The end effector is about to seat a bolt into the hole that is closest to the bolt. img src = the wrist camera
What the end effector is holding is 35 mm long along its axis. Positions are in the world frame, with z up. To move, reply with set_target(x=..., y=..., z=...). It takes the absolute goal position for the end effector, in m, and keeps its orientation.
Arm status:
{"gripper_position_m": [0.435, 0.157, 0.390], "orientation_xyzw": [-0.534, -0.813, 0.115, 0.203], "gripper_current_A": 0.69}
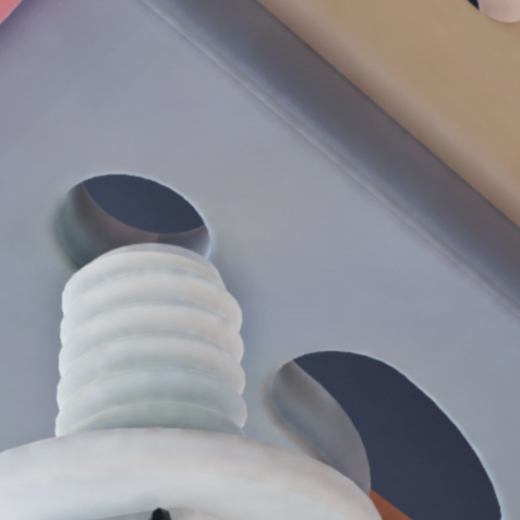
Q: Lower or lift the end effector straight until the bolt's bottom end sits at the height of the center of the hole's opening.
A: set_target(x=0.435, y=0.157, z=0.376)
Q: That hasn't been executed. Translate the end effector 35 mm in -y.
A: set_target(x=0.435, y=0.122, z=0.390)
